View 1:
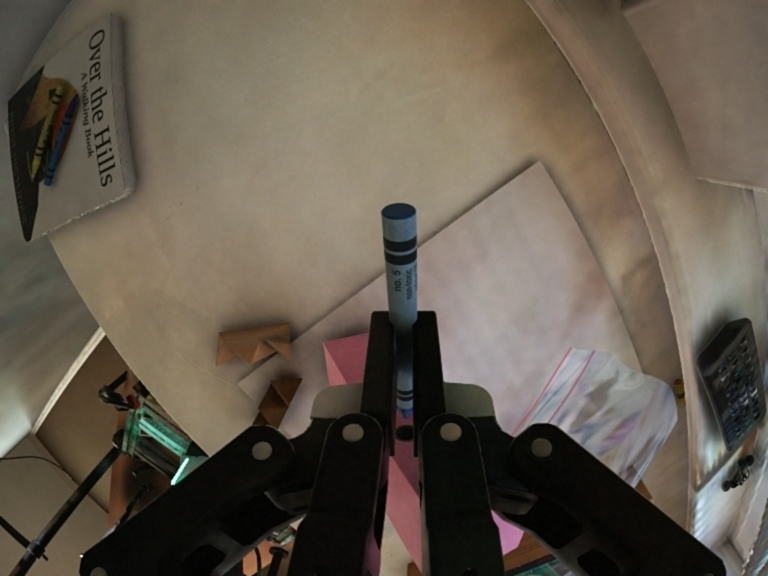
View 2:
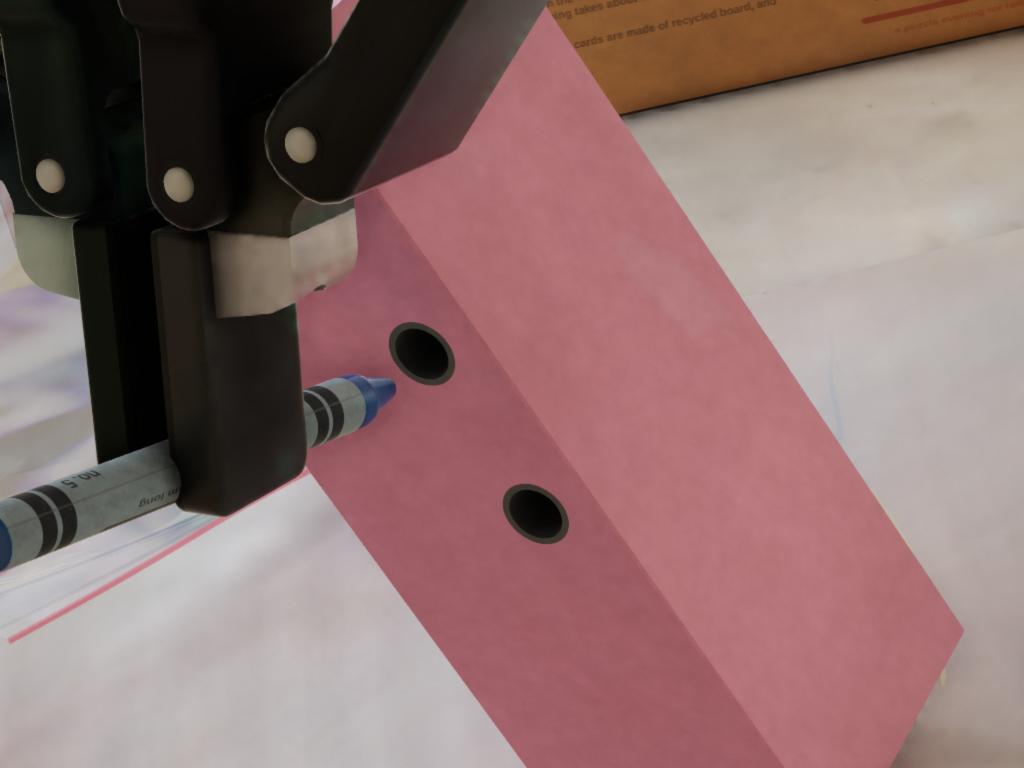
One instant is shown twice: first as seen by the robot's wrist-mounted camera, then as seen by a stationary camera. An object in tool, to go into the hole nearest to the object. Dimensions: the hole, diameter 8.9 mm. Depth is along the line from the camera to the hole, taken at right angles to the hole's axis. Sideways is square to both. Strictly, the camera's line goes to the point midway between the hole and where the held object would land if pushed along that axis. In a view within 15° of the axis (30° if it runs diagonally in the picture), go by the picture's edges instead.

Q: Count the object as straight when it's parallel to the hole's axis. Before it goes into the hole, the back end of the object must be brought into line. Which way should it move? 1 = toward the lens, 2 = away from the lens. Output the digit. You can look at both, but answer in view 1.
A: 2
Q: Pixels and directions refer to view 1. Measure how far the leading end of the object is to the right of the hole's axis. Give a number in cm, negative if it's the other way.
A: 0.02
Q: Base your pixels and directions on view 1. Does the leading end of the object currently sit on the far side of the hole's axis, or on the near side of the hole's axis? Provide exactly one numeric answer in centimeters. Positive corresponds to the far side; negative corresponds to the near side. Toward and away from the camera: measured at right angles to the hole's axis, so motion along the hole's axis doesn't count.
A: -0.02
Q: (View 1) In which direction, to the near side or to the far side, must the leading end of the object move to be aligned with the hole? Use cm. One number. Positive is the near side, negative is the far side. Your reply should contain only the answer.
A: -0.02
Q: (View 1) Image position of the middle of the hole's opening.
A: x=406, y=433
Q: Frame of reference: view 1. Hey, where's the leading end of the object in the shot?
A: x=406, y=416
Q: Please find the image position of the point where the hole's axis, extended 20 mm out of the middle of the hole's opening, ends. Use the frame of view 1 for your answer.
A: x=405, y=395
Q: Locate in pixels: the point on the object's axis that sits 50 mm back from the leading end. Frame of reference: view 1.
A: x=403, y=334
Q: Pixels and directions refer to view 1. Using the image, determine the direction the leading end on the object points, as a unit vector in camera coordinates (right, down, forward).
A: [0.06, 0.77, 0.64]
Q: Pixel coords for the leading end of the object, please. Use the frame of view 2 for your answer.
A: x=390, y=387
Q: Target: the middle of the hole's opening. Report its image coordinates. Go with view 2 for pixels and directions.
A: x=421, y=354
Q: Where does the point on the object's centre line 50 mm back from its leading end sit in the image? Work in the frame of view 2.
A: x=189, y=464
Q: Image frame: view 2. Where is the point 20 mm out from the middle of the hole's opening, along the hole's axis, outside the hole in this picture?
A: x=356, y=428
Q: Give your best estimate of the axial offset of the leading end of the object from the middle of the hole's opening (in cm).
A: 0.94 cm
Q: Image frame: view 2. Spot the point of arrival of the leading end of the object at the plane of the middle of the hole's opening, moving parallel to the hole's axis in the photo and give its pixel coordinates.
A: x=420, y=352
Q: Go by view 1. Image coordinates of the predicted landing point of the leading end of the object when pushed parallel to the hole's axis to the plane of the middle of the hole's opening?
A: x=406, y=433
